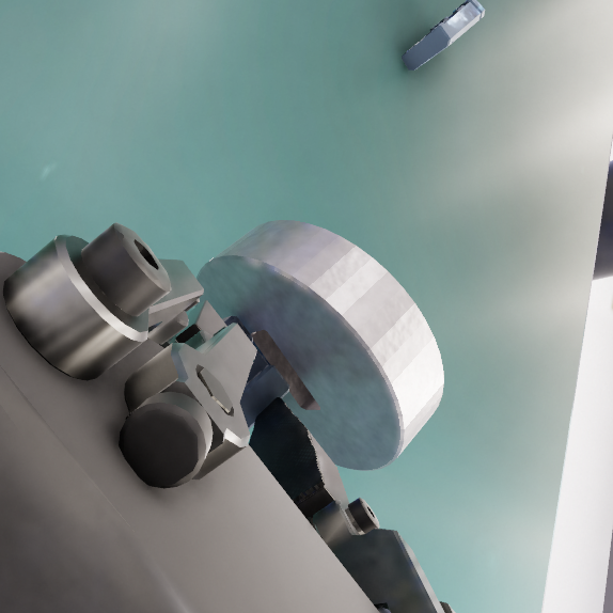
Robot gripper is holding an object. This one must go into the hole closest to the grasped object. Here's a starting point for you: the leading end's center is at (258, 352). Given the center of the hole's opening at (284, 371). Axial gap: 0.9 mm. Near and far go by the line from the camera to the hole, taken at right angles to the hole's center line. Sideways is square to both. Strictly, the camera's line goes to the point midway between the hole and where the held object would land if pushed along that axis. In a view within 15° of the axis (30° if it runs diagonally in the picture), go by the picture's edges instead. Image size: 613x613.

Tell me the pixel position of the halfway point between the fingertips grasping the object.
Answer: (242, 368)
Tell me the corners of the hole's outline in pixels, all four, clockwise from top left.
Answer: (248, 333), (265, 329), (321, 409), (302, 409)
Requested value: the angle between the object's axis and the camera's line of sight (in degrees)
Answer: 71°
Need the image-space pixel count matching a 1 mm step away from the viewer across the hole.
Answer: 1.5
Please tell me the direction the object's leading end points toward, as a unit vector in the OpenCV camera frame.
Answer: [0.72, -0.62, 0.31]
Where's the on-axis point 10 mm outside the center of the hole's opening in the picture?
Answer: (263, 391)
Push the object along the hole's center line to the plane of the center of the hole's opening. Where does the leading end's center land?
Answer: (260, 350)
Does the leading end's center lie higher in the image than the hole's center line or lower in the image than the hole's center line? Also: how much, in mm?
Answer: higher, 10 mm
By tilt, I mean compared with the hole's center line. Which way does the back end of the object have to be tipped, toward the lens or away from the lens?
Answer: Toward the lens
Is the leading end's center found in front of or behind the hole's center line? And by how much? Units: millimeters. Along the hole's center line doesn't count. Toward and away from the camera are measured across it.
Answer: behind, 3 mm
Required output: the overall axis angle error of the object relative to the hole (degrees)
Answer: 7°
